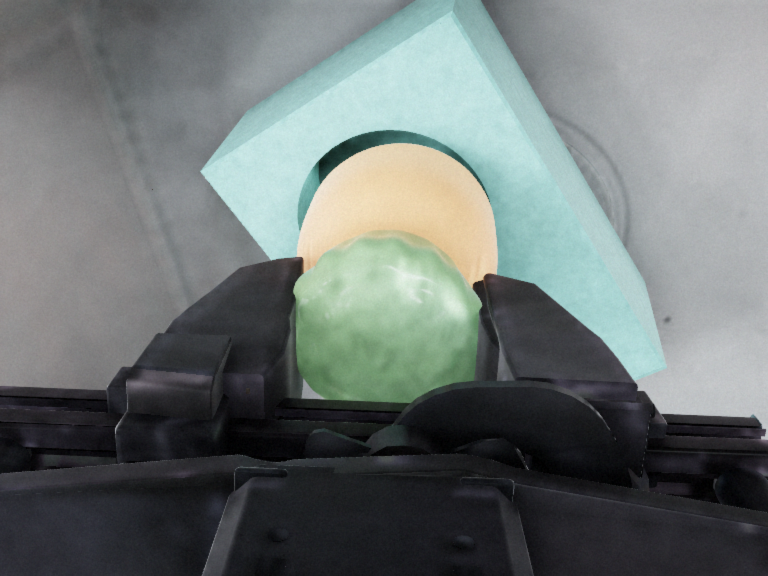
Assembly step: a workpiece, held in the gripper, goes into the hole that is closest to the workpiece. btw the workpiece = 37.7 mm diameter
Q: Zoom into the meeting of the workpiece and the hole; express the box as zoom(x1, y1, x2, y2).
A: zoom(190, 30, 610, 450)
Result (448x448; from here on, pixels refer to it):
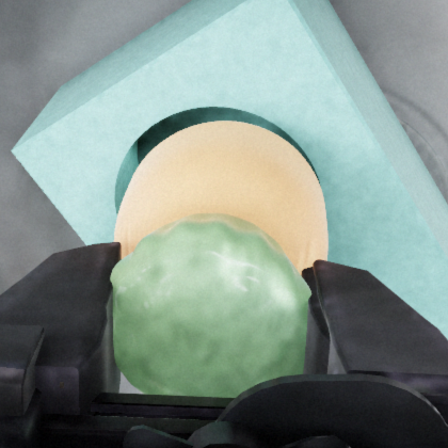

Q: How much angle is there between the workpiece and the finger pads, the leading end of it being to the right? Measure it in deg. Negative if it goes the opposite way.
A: 4

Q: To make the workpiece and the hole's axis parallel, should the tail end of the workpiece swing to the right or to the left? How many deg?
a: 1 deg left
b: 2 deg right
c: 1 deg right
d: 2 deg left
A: d

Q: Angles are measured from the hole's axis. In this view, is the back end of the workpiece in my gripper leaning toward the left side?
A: No

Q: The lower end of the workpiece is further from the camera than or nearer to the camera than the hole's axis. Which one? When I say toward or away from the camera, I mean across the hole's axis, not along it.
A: nearer

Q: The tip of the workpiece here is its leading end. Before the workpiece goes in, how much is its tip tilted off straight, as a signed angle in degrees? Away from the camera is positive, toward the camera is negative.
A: +3°

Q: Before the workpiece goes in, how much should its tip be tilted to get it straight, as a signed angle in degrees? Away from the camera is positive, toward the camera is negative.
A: -3°

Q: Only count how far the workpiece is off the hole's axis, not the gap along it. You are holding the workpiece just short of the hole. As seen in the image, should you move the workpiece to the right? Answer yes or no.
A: No

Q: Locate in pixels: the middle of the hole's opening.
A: [218, 207]

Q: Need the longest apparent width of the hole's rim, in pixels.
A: 211 px

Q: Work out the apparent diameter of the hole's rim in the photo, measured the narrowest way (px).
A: 185 px

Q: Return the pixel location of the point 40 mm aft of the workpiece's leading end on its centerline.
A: [206, 331]

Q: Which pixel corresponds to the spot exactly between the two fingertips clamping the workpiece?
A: [209, 314]

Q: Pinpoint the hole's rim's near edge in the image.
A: [242, 110]

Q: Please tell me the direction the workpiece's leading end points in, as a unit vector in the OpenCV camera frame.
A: [0.09, -0.48, 0.87]

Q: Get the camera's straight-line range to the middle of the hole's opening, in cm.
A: 17.0 cm

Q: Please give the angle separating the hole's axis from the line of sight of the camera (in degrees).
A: 28 deg

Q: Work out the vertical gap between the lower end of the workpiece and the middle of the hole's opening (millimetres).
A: 4.8 mm

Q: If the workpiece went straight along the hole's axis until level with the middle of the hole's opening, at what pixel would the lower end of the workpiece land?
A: [228, 204]
